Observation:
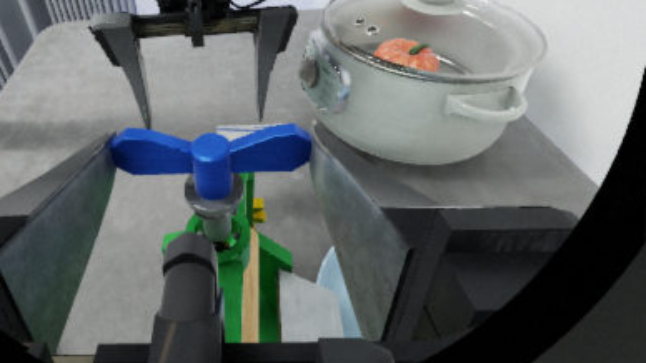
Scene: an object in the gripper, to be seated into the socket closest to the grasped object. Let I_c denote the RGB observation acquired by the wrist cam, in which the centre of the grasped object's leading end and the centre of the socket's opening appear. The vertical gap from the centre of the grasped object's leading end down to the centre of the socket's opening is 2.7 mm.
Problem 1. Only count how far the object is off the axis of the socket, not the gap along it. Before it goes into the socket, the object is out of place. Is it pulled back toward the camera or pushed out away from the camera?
Pulled back
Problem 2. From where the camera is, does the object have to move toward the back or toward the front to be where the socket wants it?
back
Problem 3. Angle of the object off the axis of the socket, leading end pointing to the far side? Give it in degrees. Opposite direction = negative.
-2
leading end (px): (217, 231)
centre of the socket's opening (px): (217, 230)
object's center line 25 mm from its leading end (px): (214, 194)
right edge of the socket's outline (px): (239, 228)
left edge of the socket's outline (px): (195, 232)
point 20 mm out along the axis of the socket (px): (215, 203)
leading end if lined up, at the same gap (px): (217, 227)
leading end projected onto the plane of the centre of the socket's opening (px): (217, 234)
